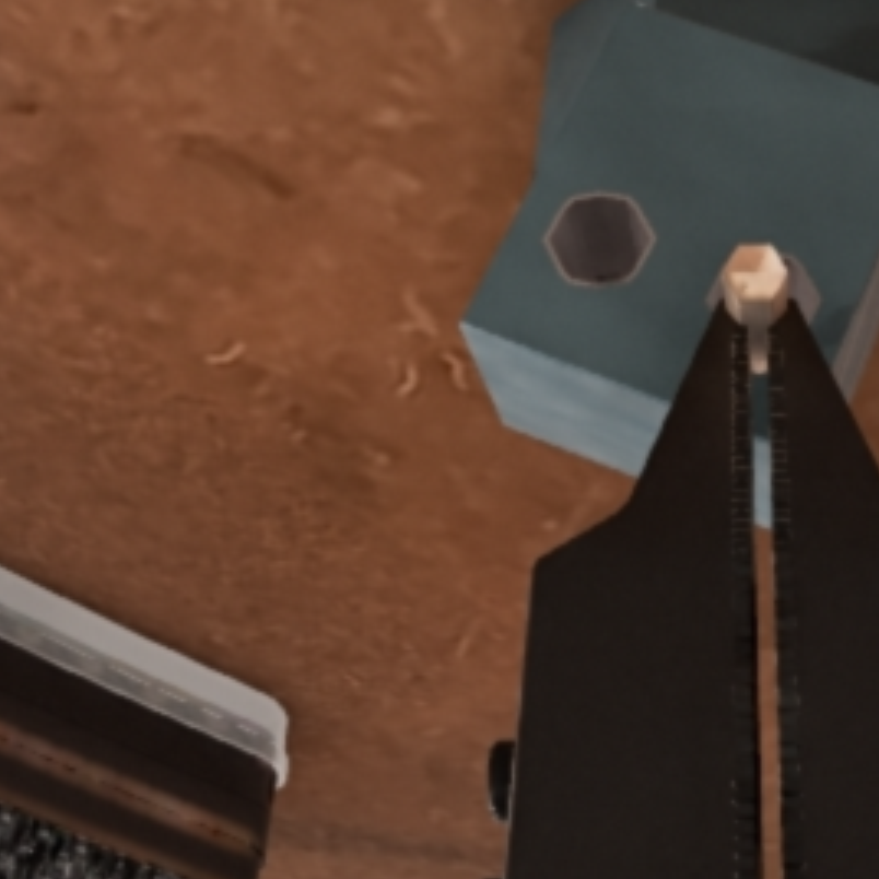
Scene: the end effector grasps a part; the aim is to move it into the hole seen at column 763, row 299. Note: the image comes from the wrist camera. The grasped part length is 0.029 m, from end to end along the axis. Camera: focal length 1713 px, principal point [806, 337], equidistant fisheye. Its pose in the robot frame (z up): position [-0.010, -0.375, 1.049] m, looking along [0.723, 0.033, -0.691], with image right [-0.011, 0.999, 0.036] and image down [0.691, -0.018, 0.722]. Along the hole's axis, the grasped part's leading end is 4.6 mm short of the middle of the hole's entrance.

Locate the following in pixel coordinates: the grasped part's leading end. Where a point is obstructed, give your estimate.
[759, 360]

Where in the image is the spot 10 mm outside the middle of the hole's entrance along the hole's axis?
[762, 252]

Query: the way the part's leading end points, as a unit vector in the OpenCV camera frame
[-0.02, 0.22, 0.97]

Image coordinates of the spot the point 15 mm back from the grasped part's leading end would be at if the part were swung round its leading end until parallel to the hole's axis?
[757, 288]

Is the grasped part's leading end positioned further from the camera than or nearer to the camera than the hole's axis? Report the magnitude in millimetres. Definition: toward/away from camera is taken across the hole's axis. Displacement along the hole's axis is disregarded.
8 mm nearer

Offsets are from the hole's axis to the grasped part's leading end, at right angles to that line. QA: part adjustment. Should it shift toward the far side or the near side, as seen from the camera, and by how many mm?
Far side, 8 mm

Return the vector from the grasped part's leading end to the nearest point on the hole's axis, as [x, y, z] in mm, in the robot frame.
[-2.8, 0.4, -7.1]

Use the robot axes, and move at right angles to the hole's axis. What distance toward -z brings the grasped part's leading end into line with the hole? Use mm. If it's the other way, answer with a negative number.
7

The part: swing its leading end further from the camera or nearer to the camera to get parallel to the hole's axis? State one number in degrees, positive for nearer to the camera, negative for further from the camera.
9

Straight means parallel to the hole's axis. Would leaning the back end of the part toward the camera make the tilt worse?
Yes

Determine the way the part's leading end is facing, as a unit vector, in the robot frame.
[0.86, 0.01, -0.51]

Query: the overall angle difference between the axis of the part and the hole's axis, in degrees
9
